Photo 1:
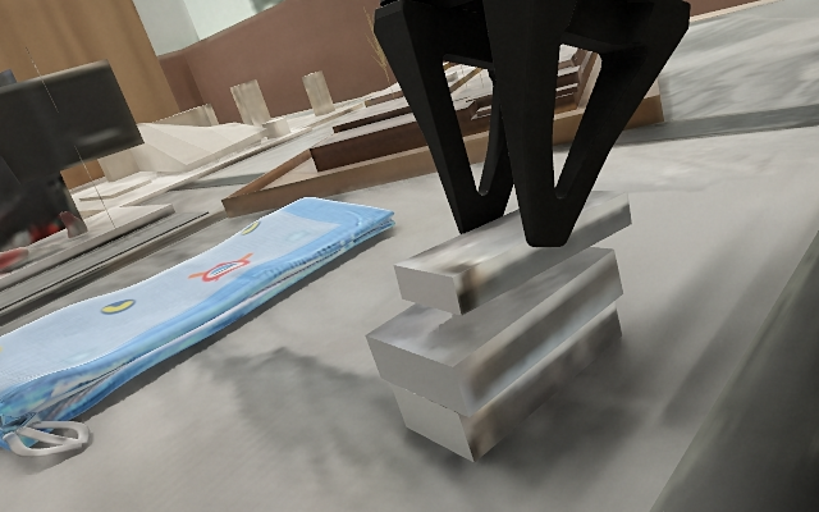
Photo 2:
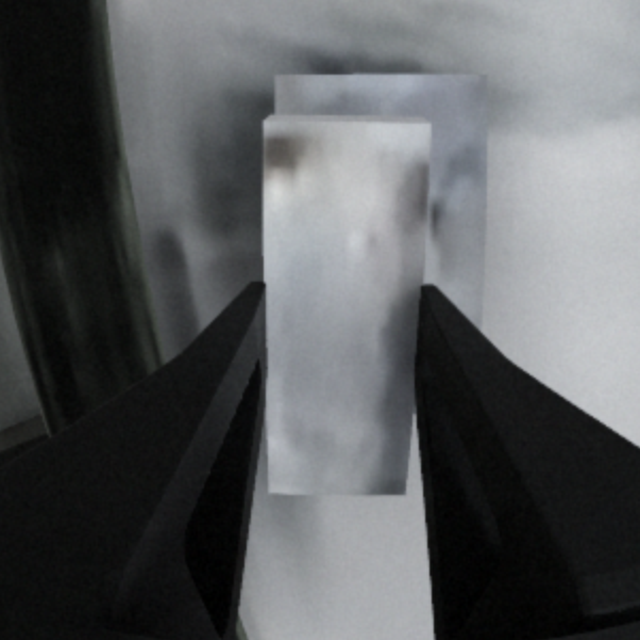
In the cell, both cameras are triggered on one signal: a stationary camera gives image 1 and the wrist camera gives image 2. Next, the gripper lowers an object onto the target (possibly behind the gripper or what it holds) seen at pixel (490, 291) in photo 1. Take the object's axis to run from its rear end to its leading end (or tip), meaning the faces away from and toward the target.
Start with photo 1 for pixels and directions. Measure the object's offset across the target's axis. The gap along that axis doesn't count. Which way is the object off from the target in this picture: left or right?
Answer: right

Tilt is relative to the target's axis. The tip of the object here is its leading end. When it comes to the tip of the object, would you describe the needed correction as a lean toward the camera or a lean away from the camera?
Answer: Away

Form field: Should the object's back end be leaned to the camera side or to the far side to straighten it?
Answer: The back end should be leaned 3.1° to the camera side.

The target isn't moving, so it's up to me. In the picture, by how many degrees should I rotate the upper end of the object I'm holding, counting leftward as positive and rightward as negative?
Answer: 4.0°

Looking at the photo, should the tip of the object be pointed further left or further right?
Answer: It should be pointed further right.
